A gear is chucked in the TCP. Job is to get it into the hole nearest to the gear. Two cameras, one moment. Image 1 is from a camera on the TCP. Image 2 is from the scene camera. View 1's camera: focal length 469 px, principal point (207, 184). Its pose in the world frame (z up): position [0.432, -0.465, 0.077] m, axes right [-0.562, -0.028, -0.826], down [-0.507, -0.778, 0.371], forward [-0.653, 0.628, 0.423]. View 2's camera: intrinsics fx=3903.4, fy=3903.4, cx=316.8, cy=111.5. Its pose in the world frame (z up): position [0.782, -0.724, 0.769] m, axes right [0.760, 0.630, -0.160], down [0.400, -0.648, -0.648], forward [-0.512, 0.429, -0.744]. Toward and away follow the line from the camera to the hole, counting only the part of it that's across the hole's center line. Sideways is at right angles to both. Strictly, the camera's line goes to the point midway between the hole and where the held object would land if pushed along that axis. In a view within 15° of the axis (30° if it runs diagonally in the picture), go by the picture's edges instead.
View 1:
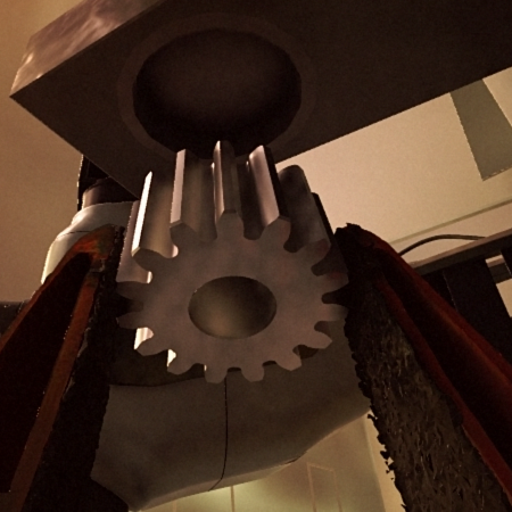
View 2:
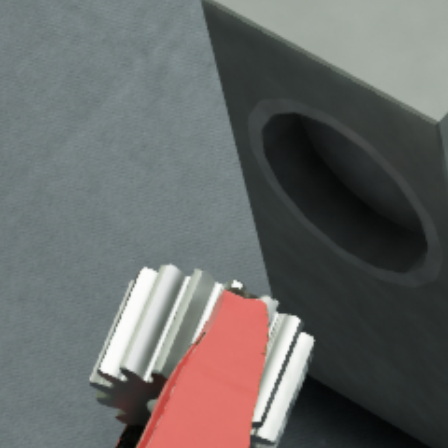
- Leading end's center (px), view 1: (226, 224)
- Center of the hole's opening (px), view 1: (217, 102)
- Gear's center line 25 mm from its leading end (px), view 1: (232, 308)
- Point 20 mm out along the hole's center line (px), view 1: (220, 156)
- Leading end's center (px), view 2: (223, 314)
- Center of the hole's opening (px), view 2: (343, 193)
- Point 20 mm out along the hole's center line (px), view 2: (286, 254)
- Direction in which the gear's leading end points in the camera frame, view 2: [0.34, -0.84, 0.42]
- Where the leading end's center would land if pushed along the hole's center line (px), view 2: (341, 191)
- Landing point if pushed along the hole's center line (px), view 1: (218, 104)
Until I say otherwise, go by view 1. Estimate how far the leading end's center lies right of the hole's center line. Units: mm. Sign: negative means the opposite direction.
0.4
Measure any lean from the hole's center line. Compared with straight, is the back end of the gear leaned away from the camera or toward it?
Toward the camera
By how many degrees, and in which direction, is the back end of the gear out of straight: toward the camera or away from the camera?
20°, toward the camera
